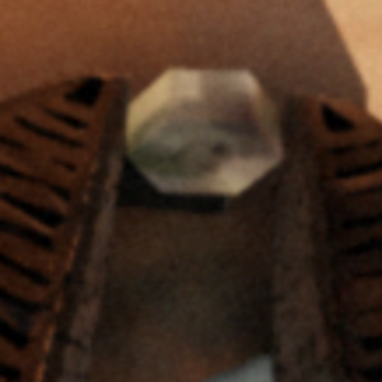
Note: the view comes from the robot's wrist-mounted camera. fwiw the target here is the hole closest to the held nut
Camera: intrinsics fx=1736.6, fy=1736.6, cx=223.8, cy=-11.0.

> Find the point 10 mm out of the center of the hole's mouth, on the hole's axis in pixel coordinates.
(153, 116)
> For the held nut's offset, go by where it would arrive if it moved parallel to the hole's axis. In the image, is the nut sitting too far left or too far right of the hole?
Right
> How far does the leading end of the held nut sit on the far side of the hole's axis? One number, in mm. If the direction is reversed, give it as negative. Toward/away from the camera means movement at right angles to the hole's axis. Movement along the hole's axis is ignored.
-2.0
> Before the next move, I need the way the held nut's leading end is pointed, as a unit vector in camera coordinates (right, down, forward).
[-0.10, 0.61, 0.78]
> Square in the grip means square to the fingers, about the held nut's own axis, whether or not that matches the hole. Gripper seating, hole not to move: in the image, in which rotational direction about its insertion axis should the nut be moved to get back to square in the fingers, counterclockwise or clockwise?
Clockwise
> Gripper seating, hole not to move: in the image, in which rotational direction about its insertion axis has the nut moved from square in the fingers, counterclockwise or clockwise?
Counterclockwise
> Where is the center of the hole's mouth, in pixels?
(147, 174)
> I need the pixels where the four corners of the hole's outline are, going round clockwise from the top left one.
(69, 134), (231, 148), (228, 215), (61, 201)
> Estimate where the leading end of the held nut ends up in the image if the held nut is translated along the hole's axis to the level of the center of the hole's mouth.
(193, 200)
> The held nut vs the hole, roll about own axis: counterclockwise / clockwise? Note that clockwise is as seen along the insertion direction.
Counterclockwise
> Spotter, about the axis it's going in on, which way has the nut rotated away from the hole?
Counterclockwise
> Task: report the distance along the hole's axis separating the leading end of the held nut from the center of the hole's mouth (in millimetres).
5.6 mm
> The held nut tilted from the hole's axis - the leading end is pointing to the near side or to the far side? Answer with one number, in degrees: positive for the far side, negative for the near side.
-2
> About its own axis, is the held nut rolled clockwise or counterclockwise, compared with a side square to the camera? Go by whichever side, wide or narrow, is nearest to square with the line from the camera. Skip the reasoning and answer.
Counterclockwise
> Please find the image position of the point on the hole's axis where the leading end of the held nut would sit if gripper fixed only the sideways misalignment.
(150, 142)
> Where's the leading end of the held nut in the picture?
(198, 168)
